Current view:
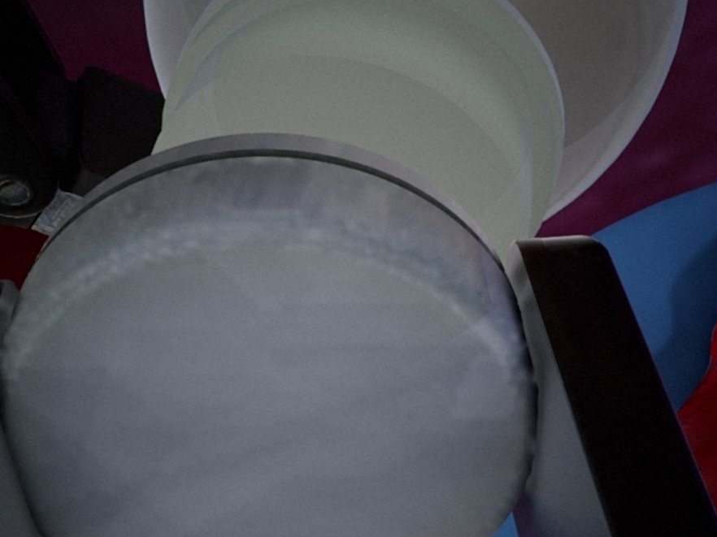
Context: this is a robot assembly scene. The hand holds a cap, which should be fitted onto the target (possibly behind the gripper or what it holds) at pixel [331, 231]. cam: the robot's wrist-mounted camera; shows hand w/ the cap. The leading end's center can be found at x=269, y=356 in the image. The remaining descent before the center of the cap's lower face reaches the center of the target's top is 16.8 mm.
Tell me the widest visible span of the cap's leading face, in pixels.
500 px
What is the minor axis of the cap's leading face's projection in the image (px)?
394 px
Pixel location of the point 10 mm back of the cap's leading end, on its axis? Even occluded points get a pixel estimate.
x=266, y=442
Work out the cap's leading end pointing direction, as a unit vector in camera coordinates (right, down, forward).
[0.00, -0.59, 0.81]
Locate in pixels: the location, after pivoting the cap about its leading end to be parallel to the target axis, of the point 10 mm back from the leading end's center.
x=238, y=451
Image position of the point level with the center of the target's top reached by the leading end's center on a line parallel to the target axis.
x=312, y=229
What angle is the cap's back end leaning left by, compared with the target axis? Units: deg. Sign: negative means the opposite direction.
-10
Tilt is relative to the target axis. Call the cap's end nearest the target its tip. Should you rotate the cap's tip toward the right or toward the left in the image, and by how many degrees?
Toward the right, 10°
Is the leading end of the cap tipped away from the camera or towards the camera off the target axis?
away
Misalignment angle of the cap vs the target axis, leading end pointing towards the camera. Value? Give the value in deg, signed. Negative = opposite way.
-9
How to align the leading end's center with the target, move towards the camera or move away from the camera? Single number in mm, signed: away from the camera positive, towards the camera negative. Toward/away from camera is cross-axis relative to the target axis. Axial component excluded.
0
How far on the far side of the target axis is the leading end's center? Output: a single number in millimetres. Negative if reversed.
0
